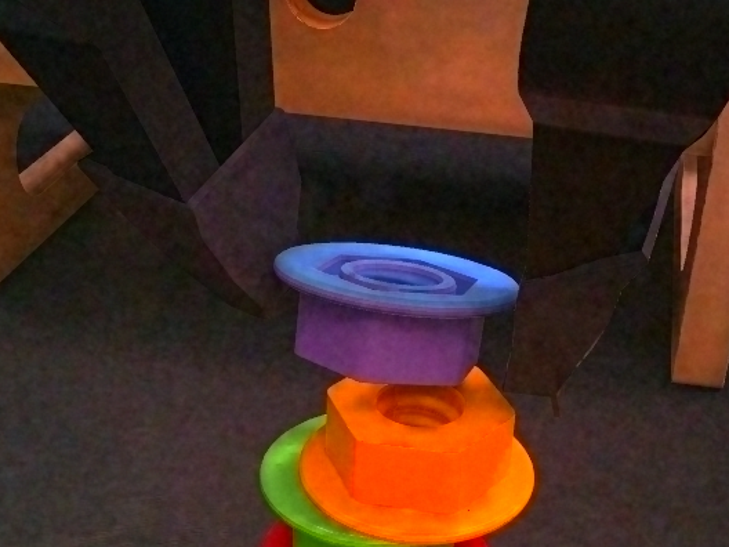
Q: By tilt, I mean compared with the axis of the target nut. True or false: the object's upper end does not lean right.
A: false

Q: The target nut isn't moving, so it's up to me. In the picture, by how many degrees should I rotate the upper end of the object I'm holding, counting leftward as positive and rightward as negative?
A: 4.4°

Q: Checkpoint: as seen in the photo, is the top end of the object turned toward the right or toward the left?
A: right

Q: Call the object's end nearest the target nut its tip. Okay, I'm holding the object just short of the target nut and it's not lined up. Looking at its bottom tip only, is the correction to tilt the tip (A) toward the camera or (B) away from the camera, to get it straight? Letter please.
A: B

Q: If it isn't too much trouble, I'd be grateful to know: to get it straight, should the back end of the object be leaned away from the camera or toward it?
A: Toward

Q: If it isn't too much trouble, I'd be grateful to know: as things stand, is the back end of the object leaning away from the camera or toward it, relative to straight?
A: Away

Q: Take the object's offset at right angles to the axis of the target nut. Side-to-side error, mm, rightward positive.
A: -5.0 mm

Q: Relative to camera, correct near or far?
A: Near

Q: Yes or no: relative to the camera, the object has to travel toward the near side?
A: Yes

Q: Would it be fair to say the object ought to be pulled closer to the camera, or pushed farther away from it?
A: pulled
